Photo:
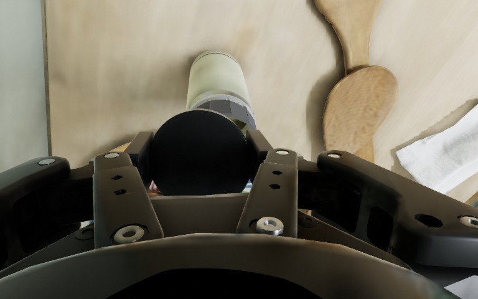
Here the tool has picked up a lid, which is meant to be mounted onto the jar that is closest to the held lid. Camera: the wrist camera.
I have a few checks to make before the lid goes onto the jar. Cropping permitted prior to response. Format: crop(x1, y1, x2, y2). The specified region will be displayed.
crop(80, 40, 290, 250)
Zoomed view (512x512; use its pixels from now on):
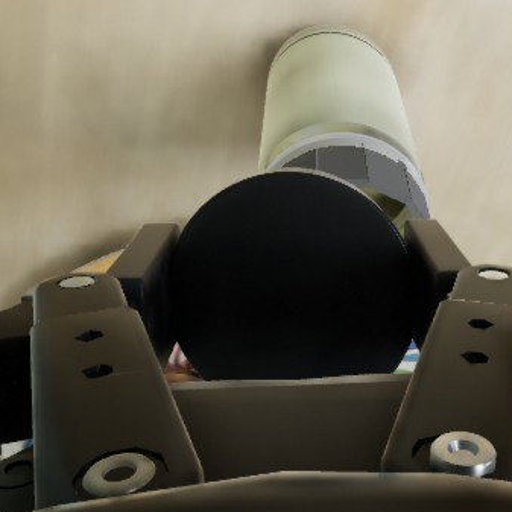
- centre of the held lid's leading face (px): (297, 280)
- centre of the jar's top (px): (346, 256)
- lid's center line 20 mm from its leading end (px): (294, 300)
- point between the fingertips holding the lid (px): (295, 262)
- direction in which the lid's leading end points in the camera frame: [-0.10, -0.17, 0.98]
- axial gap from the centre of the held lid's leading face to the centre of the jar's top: 1.51 cm
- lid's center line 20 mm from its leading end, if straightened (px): (297, 343)
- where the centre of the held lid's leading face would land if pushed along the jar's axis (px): (297, 241)

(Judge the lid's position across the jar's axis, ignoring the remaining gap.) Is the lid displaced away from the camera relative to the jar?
No

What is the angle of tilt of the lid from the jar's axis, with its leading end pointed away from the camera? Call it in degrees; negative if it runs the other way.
+27.3

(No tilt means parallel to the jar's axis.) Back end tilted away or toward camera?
toward

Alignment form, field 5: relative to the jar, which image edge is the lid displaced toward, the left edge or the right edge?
Left edge

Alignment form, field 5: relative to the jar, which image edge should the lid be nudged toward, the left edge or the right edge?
Right edge
